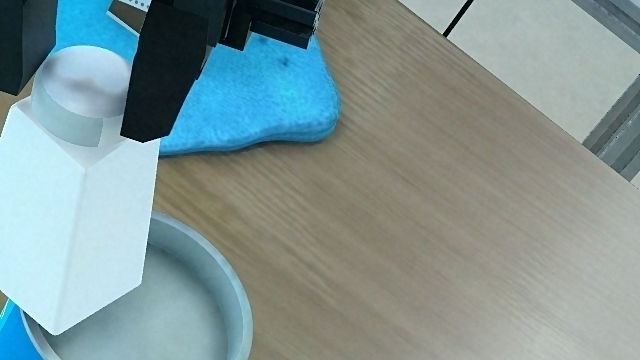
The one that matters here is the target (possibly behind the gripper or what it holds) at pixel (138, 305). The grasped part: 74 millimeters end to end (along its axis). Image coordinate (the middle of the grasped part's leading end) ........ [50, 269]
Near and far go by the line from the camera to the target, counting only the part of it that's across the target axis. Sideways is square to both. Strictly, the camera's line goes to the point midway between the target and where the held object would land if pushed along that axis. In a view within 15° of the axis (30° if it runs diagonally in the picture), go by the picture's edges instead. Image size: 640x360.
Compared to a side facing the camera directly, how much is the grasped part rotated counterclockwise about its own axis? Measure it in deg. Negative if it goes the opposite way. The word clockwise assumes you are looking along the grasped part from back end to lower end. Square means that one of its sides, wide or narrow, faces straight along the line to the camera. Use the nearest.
-36

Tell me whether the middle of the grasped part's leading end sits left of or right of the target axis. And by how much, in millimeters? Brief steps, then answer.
Lower end at [50, 269], target at [138, 305]
Gap along the axis ≈ 5.1 mm
Pushed straight in, it lands at [44, 279]
Its miss has a component of 94.3 px left
Scale that way ≈ 3.72 px/mm
Offset = 94.3 / 3.72 = 25.3 mm
So: 25.3 mm left

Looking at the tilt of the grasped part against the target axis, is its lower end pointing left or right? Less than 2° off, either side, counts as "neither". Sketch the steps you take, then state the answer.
Lower end at [50, 269]
50 mm back along its center line: [82, 140]
If it were straight, that would be at [109, 159]
The difference has a component of 33.3 px left
At about 4.08 px/mm, that's 33.3 / 4.08 = 8.2 mm
Its back end leans asin(8.2 / 50) = 9° that way, so its lower end points right
So: right

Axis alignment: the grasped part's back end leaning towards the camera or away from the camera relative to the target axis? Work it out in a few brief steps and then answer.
Lower end at [50, 269]
50 mm back along its center line: [82, 140]
If it were straight, that would be at [109, 159]
The difference has a component of 5.6 px away from the camera
At about 3.05 px/mm, that's 5.6 / 3.05 = 1.8 mm
Its back end leans asin(1.8 / 50) = 2° that way, so its lower end points towards the camera
So: away

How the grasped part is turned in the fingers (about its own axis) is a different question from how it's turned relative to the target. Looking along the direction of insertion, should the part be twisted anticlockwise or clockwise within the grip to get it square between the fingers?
anticlockwise

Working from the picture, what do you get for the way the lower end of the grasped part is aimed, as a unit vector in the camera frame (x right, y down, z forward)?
[-0.26, 0.67, 0.69]
